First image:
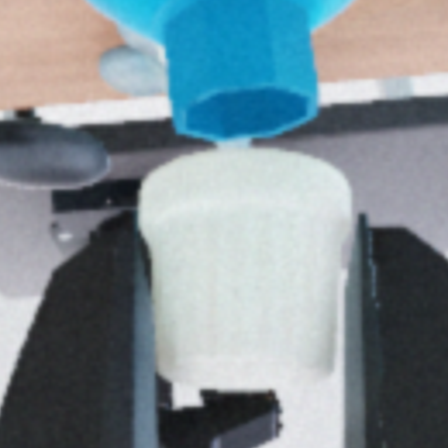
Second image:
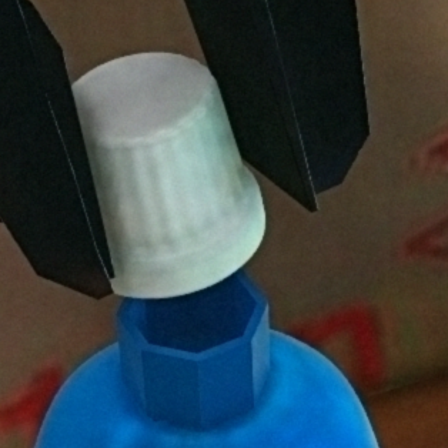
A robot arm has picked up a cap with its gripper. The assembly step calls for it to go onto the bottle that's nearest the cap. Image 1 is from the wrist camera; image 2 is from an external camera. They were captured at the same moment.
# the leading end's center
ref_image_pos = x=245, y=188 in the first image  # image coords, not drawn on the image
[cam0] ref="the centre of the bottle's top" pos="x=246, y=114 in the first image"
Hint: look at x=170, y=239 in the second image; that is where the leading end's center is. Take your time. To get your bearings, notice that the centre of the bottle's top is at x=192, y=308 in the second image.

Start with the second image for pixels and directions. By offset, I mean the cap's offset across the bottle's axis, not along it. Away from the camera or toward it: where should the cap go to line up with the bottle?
Toward it

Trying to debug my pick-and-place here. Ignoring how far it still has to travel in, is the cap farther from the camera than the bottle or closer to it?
Farther

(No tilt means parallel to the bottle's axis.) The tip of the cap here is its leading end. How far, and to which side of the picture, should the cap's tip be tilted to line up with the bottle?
8° to the left

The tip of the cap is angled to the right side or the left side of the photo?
It is angled to the right side.

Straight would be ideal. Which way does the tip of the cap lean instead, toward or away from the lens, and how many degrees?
Toward the lens, 3°

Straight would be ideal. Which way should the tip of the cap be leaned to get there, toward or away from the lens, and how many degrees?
Away from the lens, 3°

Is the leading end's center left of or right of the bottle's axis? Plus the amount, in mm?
left, 2 mm

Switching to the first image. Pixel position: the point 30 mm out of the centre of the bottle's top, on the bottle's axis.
x=273, y=342

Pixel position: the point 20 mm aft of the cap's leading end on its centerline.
x=245, y=346

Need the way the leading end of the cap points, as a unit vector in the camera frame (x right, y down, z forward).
[0.01, -0.89, 0.46]

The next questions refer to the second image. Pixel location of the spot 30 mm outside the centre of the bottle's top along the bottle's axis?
x=181, y=133

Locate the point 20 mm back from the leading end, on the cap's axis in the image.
x=141, y=118

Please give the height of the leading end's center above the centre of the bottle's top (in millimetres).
11 mm

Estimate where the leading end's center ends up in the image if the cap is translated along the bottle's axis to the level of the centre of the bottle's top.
x=174, y=299

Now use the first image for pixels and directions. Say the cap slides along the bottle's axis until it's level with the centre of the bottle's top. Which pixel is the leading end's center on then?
x=235, y=107
